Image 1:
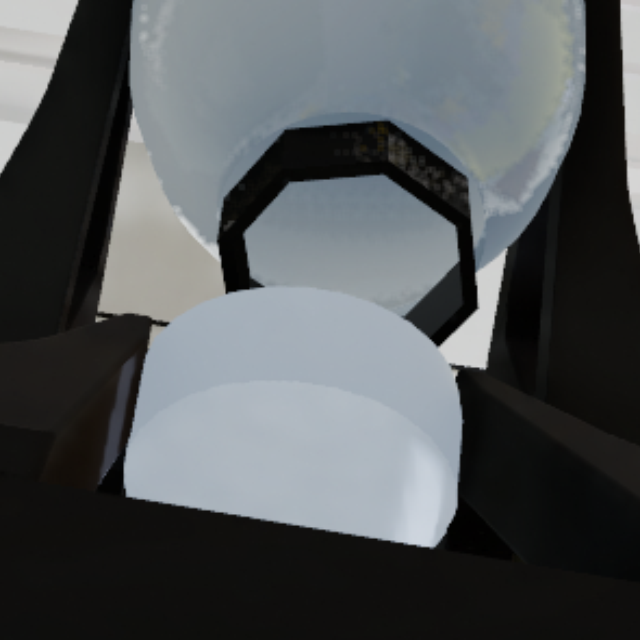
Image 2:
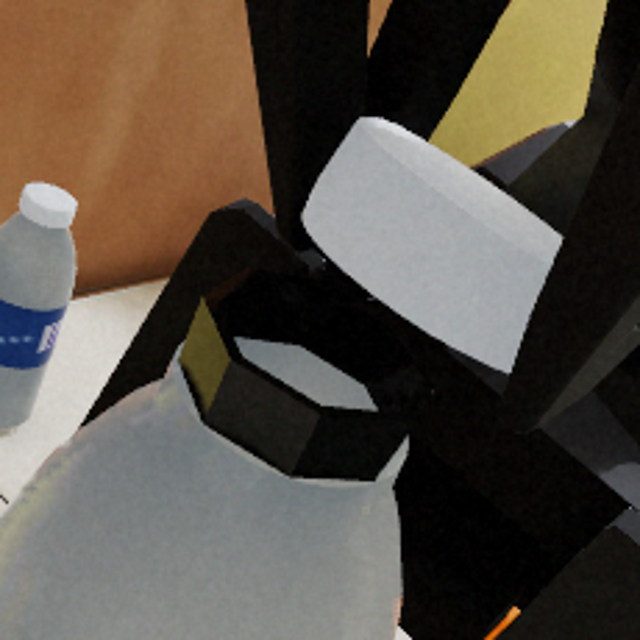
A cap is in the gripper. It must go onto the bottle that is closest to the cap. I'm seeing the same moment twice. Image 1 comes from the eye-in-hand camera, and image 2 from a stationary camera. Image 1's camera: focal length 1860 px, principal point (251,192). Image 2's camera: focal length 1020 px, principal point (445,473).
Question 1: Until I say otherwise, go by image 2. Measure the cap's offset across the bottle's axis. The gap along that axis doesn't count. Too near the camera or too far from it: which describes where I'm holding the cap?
Too far from it.
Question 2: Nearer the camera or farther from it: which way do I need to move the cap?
Nearer the camera.
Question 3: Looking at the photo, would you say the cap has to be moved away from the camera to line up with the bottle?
No
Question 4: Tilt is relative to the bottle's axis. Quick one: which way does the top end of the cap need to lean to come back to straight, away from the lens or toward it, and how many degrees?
Toward the lens, 13°
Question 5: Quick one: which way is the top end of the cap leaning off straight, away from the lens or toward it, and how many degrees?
Away from the lens, 13°
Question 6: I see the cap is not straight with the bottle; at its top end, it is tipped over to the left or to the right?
It is tipped to the right.
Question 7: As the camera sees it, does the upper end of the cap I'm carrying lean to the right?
Yes
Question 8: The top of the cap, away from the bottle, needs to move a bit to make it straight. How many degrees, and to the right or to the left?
5° to the left
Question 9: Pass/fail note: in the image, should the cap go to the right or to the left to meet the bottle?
To the left
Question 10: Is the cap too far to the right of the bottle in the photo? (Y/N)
Y
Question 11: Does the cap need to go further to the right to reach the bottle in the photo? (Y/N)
N
